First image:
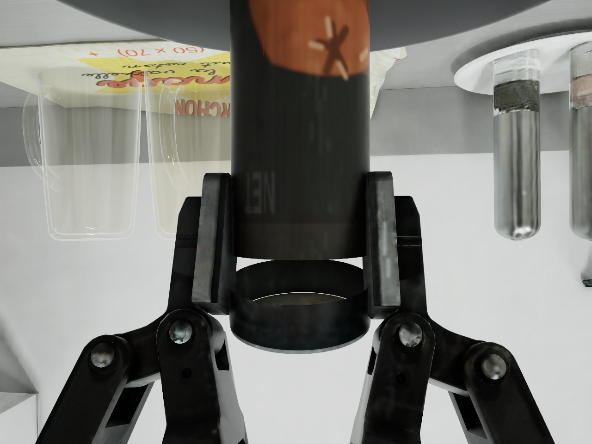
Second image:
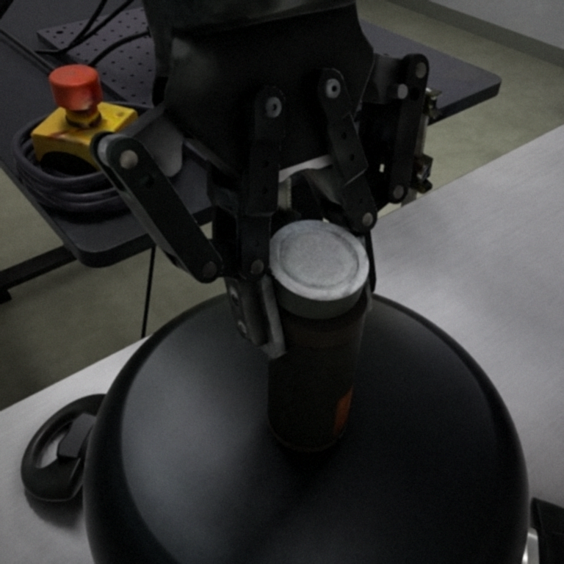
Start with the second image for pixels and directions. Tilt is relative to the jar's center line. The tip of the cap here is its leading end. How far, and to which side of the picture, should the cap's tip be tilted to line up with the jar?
7° to the right
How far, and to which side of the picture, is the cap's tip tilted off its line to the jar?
7° to the left
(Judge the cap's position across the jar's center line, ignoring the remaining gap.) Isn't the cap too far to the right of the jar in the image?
No
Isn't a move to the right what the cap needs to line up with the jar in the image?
Yes
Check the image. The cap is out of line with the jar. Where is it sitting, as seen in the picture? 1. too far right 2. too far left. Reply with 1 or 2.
2
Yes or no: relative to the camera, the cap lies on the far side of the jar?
Yes
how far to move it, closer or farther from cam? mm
closer, 3.0 mm
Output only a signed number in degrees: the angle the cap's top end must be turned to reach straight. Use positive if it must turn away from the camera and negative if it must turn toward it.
9
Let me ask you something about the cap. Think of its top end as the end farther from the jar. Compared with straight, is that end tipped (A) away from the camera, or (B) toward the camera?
B
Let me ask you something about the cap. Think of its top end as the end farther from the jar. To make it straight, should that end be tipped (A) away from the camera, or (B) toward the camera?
A
